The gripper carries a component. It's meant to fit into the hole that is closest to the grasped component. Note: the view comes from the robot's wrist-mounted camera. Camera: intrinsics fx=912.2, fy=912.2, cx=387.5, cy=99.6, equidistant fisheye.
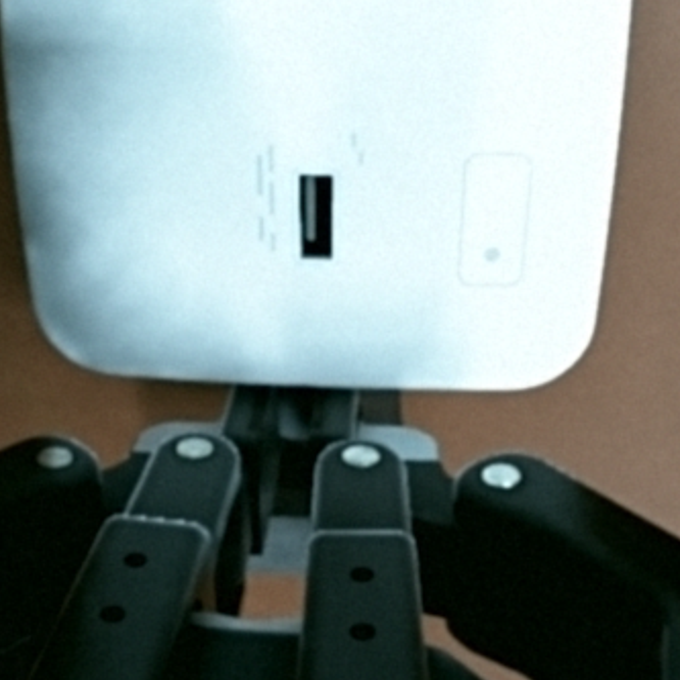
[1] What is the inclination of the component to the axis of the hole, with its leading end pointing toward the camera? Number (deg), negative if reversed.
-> 3.8
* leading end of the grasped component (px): [301, 427]
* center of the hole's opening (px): [304, 467]
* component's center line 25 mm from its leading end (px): [298, 307]
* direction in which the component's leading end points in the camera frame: [-0.03, 0.96, 0.28]
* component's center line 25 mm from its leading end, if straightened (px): [297, 312]
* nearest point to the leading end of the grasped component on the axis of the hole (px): [302, 427]
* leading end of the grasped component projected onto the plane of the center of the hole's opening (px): [303, 466]
